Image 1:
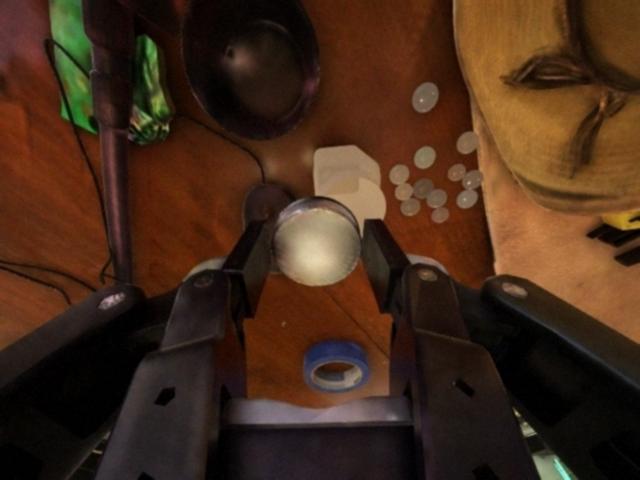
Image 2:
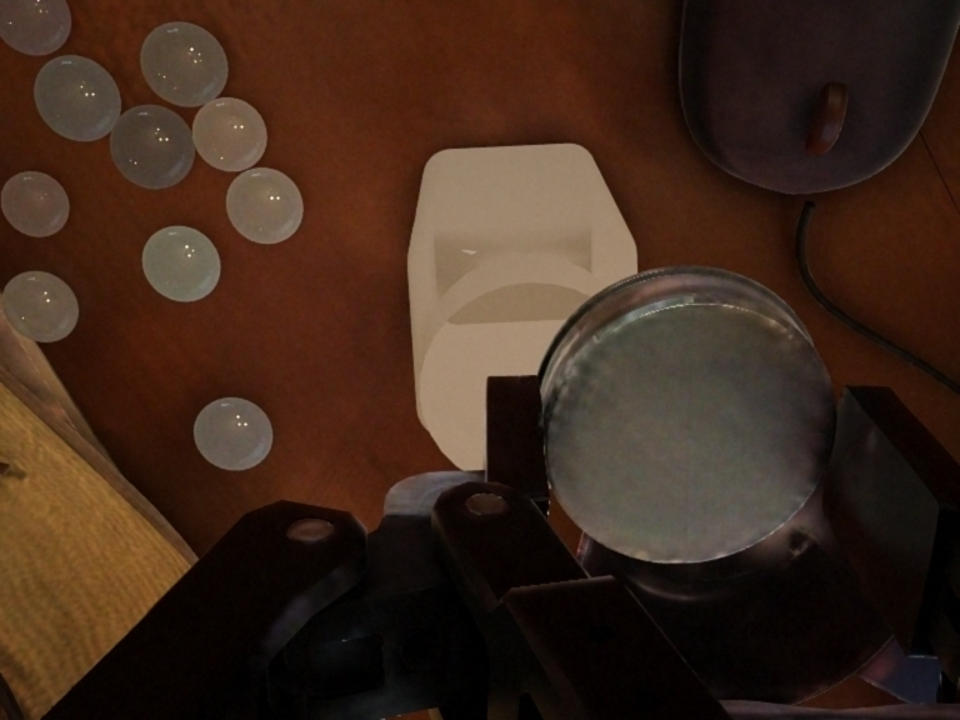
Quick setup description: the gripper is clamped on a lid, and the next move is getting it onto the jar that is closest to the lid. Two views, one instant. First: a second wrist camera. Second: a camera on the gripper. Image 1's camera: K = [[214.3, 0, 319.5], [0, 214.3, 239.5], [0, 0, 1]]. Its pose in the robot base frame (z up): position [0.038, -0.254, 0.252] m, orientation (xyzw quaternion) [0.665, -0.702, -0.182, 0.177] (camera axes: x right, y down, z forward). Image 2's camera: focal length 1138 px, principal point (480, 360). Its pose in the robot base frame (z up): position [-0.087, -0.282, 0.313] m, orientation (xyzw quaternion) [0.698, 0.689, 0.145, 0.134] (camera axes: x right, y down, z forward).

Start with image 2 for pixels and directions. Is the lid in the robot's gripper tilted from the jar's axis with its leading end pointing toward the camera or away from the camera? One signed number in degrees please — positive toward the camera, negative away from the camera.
1
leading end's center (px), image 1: (316, 238)
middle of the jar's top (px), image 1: (352, 211)
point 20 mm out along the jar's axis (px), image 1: (358, 227)
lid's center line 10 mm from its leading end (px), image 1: (316, 248)
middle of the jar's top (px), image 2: (531, 390)
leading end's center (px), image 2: (675, 403)
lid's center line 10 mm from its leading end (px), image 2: (687, 434)
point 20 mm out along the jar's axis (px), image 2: (539, 444)
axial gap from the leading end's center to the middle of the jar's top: 18.6 mm
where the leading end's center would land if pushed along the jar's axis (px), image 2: (656, 356)
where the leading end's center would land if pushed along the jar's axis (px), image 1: (316, 222)
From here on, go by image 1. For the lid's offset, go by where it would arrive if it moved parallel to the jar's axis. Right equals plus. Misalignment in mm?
-21.2 mm
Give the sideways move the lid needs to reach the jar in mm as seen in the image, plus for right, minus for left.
+21.2 mm
